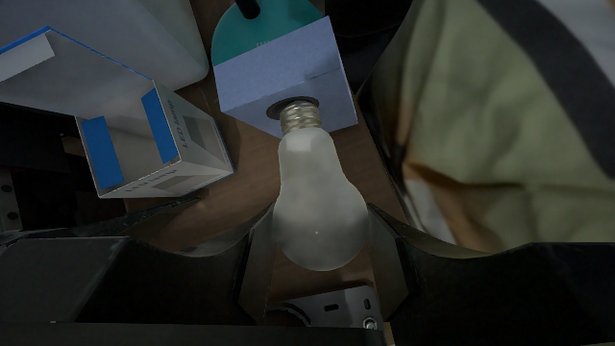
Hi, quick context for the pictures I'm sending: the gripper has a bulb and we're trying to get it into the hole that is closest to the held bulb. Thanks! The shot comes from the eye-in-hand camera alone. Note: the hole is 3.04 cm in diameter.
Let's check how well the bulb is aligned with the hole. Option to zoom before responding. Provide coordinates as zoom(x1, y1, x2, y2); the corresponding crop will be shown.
zoom(170, 20, 390, 240)
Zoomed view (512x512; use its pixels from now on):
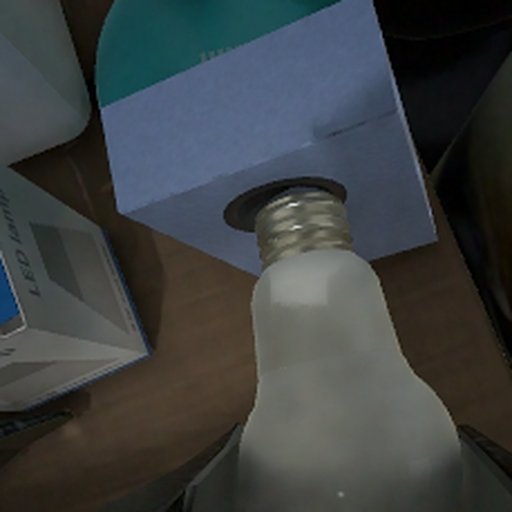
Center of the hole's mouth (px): (285, 207)
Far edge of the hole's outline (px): (290, 225)
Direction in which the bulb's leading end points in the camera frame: [-0.19, -0.97, 0.13]

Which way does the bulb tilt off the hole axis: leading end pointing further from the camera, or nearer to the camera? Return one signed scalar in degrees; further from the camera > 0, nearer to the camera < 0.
1.3

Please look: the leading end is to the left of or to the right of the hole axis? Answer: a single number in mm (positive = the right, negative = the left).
4

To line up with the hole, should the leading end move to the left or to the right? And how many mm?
4 mm left

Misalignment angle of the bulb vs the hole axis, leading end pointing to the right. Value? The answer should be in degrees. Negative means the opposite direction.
0.7
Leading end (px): (295, 193)
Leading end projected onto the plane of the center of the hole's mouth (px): (293, 187)
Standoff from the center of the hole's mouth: 2 mm
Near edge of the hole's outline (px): (280, 186)

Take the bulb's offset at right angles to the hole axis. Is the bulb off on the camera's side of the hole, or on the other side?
the camera's side
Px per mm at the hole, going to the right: 3.3
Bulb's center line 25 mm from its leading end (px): (312, 279)
